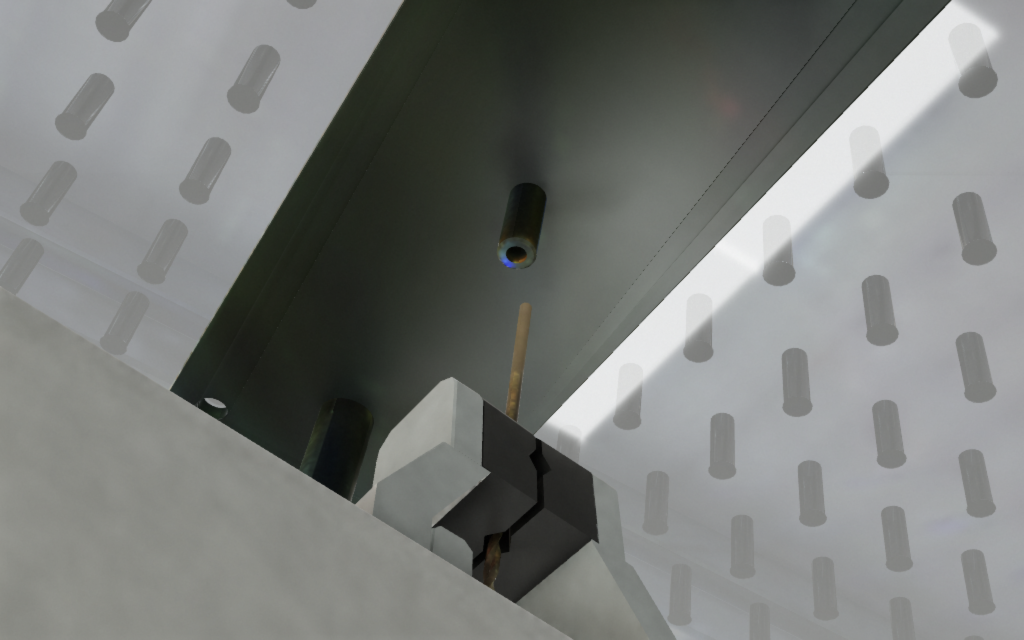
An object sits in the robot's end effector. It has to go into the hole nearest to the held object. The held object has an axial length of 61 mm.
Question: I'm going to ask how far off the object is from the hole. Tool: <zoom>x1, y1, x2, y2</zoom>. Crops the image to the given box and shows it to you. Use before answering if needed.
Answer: <zoom>420, 200, 670, 450</zoom>
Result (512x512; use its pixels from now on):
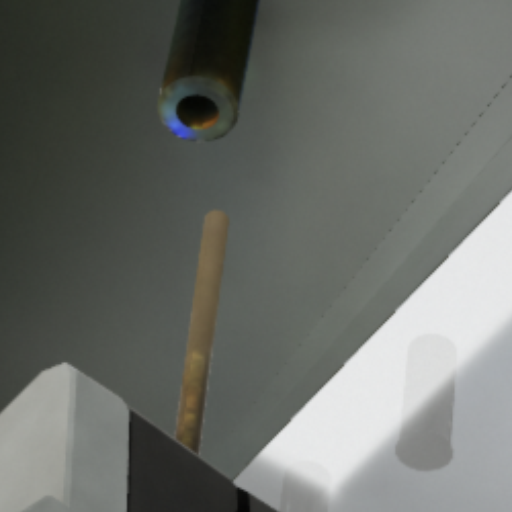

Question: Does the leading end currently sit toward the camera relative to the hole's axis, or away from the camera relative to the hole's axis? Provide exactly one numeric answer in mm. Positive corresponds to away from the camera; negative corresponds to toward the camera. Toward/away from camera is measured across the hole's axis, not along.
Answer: 2.0

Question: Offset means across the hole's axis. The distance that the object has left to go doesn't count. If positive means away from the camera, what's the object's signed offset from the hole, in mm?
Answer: +2.0 mm

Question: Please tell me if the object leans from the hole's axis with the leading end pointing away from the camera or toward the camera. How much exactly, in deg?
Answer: away, 3°

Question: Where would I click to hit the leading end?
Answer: (217, 218)

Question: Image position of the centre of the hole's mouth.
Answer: (197, 112)

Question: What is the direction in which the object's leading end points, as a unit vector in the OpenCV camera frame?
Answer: [0.09, -0.62, 0.78]

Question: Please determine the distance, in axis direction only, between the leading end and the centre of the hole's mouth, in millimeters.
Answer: 10.3 mm

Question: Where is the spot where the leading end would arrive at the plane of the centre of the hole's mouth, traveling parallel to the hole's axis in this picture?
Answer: (231, 137)
